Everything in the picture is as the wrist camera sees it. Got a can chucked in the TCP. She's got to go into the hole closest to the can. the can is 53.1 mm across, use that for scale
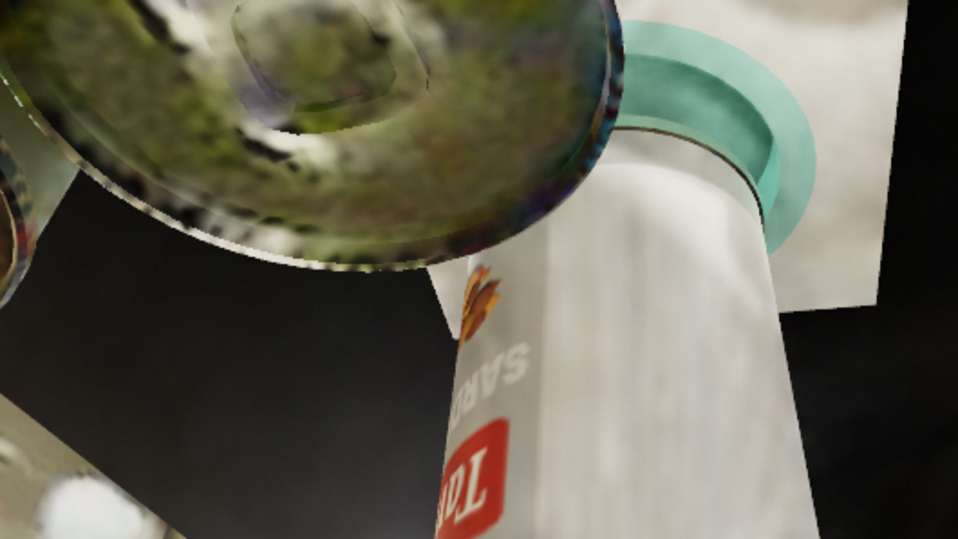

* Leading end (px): (617, 225)
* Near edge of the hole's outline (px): (617, 53)
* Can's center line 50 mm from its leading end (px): (625, 478)
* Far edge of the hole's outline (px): (620, 288)
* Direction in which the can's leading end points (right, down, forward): [-0.04, -0.67, 0.74]
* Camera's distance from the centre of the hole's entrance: 17.5 cm
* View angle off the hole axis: 44°
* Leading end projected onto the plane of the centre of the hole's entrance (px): (617, 204)

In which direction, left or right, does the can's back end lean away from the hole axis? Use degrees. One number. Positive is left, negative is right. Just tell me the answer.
-1

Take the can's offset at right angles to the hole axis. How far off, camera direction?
5.5 mm too far from the camera.

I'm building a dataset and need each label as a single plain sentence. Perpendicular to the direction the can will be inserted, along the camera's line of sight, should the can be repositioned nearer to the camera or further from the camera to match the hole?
It should be repositioned nearer to the camera.

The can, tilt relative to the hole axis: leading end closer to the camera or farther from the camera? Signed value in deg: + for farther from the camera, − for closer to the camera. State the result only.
0
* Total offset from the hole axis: 5.5 mm
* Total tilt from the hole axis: 1°
